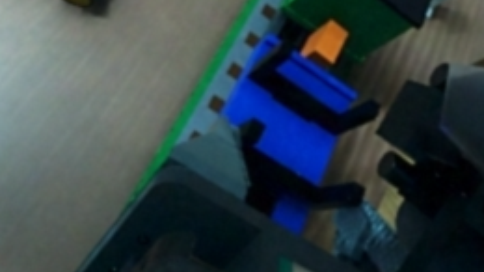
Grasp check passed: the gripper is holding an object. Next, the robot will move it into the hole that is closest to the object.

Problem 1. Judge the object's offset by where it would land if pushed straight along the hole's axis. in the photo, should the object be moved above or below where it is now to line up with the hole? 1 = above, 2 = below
2
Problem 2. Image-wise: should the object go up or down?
Down
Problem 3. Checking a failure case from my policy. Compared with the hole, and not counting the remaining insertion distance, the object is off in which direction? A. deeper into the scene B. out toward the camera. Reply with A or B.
A
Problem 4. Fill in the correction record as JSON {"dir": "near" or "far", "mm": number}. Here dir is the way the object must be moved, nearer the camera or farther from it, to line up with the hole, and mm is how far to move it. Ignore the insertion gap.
{"dir": "near", "mm": 5}
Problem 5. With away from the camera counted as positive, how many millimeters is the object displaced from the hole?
5 mm
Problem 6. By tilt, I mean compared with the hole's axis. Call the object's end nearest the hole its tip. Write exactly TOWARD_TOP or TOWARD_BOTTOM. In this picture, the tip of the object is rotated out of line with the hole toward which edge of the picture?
TOWARD_TOP
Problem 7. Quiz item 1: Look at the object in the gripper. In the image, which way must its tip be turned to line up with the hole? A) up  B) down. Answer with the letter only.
B
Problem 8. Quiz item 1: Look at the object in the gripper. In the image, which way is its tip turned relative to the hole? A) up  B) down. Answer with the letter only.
A
